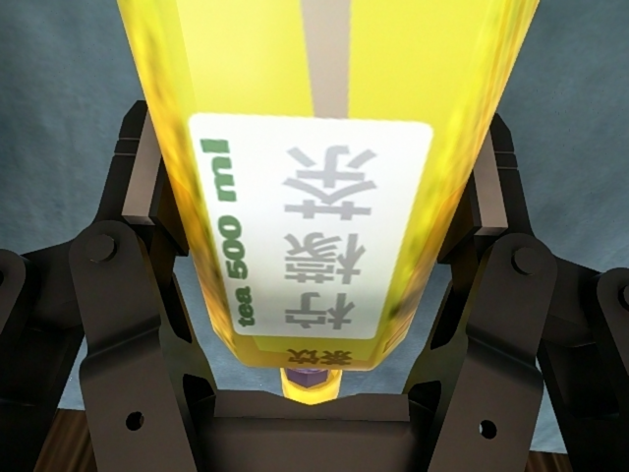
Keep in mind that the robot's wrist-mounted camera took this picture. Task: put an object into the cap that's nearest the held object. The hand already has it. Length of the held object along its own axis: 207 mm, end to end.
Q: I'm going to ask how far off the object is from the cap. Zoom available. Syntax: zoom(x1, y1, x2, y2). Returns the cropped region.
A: zoom(220, 270, 400, 450)
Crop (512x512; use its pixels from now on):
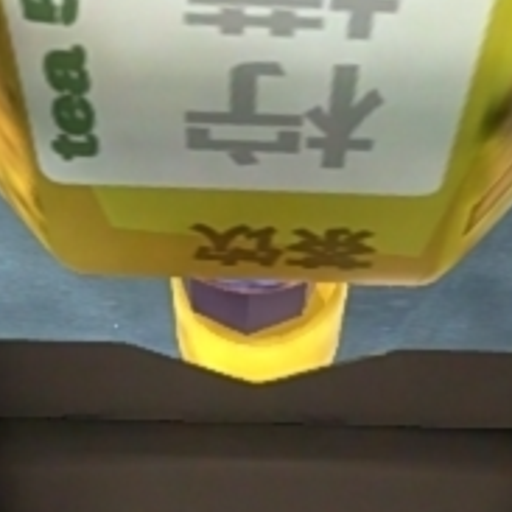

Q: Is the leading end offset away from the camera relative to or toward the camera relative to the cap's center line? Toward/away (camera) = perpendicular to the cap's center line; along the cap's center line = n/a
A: toward

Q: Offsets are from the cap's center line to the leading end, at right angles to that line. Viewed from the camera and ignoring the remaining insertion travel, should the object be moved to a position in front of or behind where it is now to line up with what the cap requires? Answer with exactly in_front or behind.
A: behind

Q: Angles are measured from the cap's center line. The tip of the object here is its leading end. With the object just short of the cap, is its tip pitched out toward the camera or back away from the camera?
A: Back away from the camera

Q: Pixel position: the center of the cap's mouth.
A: [260, 261]

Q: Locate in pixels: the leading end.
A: [249, 261]

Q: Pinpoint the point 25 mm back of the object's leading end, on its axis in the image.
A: [253, 182]

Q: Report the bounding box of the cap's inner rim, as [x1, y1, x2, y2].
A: [182, 194, 336, 336]

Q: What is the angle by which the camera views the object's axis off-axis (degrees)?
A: 25.9°

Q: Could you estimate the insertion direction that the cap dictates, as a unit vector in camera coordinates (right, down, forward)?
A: [-0.02, 0.72, 0.69]

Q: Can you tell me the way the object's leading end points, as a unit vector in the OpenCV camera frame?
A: [-0.03, 0.69, 0.72]

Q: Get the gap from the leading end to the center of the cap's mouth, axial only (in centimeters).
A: 0.45 cm

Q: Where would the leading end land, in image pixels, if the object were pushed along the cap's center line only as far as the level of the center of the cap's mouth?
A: [249, 274]

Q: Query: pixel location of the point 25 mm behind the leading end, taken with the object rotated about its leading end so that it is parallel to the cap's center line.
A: [250, 175]
